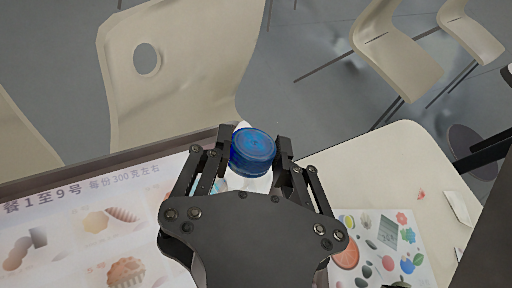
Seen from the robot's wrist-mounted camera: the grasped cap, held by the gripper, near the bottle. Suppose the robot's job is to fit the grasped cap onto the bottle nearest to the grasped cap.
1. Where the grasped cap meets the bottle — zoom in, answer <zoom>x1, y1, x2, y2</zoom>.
<zoom>190, 120, 290, 220</zoom>
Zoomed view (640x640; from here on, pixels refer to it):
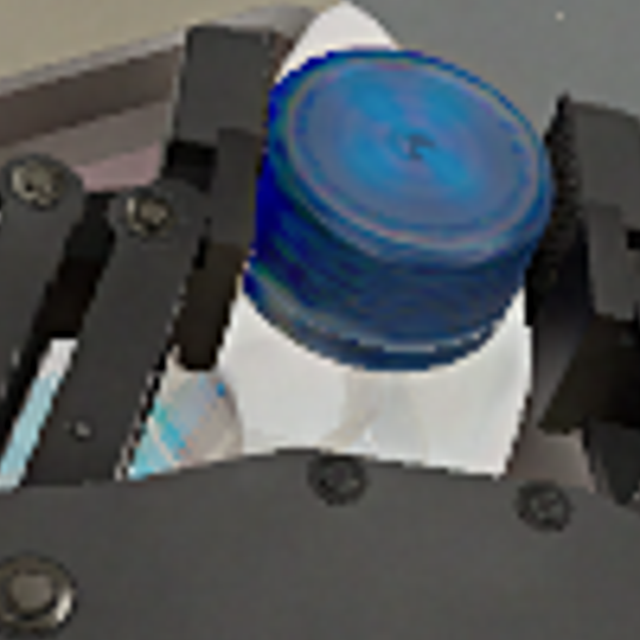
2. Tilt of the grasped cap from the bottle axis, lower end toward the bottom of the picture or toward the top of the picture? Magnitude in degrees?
17 degrees down
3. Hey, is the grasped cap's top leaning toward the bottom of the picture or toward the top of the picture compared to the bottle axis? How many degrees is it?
17 degrees up
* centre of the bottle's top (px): [290, 349]
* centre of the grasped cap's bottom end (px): [368, 257]
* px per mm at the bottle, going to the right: 8.2
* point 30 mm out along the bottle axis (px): [372, 245]
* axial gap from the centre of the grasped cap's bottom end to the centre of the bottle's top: 27.1 mm
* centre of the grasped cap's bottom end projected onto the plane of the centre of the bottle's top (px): [294, 350]
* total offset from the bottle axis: 0.6 mm
